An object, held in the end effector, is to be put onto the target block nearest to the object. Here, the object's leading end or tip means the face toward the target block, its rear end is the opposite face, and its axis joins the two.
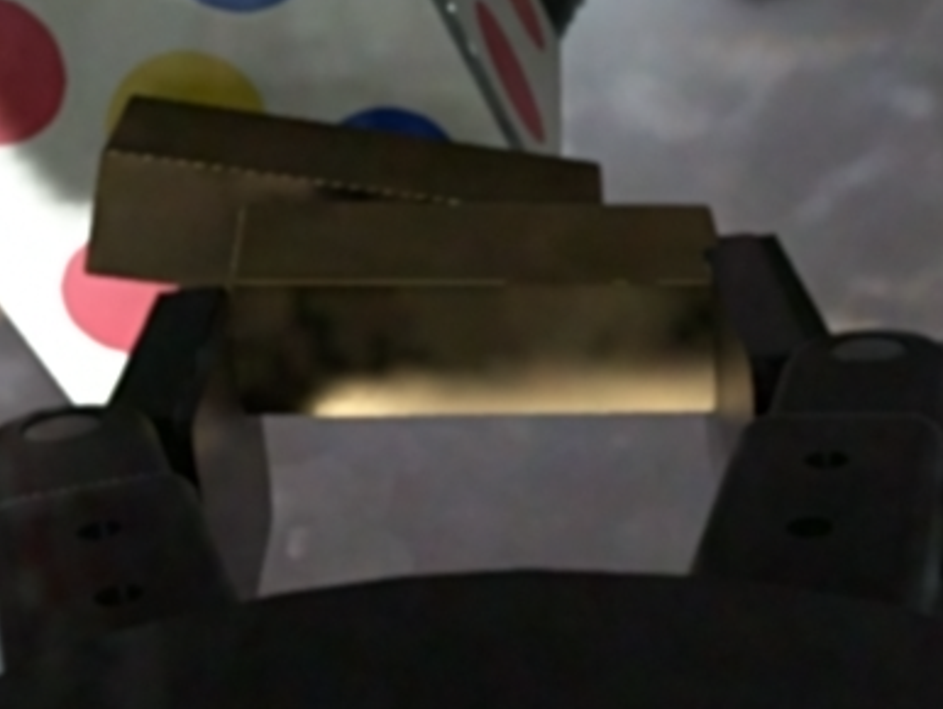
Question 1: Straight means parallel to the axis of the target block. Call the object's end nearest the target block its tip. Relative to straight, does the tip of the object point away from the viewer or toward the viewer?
toward
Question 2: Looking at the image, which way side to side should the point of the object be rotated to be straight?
Right
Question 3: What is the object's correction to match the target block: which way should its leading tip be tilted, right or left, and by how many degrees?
Right, 4 degrees
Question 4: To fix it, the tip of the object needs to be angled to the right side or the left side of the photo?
It needs to be angled to the right side.
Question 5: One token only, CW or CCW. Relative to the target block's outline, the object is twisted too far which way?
CCW
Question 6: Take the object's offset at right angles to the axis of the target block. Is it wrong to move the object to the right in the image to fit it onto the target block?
Yes
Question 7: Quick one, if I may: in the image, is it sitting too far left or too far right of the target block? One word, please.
right
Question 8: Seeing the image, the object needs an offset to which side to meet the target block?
The left
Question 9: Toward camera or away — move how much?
2.1 mm away from the camera.
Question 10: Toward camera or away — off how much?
2.1 mm toward the camera.
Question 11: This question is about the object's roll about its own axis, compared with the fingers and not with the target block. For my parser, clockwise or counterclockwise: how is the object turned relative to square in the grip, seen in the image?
clockwise
